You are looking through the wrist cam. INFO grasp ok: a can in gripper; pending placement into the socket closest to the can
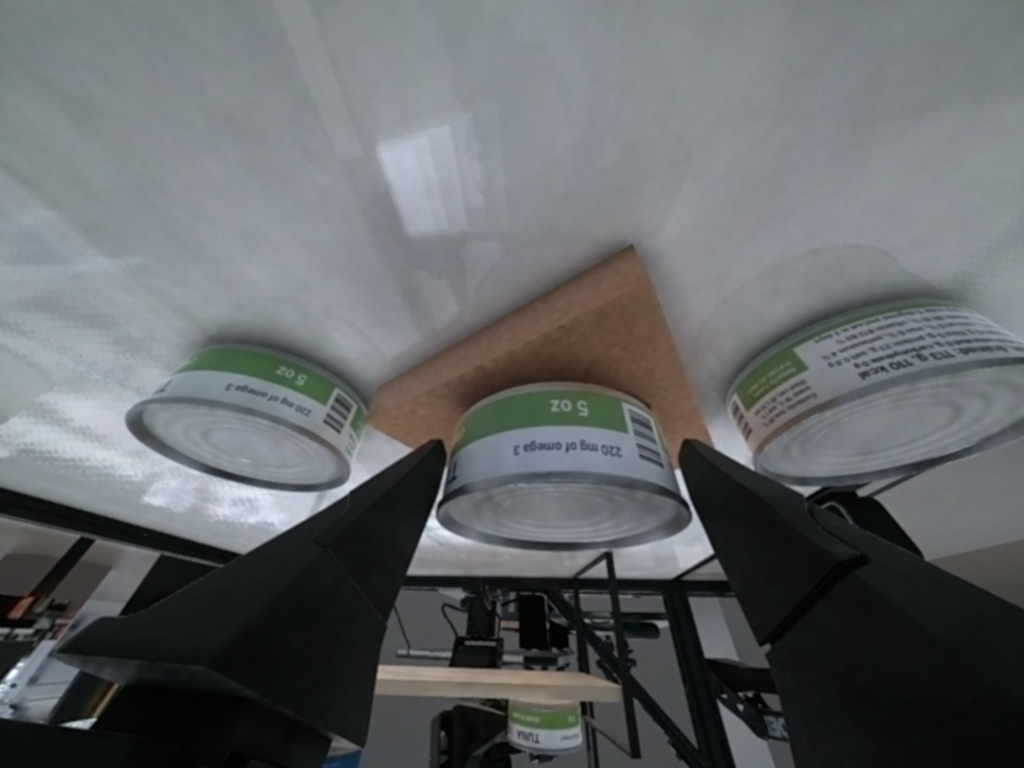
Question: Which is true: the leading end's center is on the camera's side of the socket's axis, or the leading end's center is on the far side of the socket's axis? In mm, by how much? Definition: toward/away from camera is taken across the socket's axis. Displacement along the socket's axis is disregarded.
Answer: camera's side, 15.4 mm
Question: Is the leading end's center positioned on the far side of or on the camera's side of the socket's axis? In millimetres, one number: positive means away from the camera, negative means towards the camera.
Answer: -15.4
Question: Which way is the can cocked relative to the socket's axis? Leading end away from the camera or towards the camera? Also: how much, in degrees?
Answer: towards, 2°
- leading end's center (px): (553, 439)
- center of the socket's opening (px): (564, 440)
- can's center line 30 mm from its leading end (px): (557, 513)
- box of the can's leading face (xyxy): [458, 378, 654, 476]
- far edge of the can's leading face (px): (557, 476)
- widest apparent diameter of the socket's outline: 184 px
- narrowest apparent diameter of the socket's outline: 94 px
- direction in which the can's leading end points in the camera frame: [0.04, -0.78, 0.63]
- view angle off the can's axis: 62°
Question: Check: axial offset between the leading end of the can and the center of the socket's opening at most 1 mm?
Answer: no
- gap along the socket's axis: 8.2 mm
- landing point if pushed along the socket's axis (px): (552, 423)
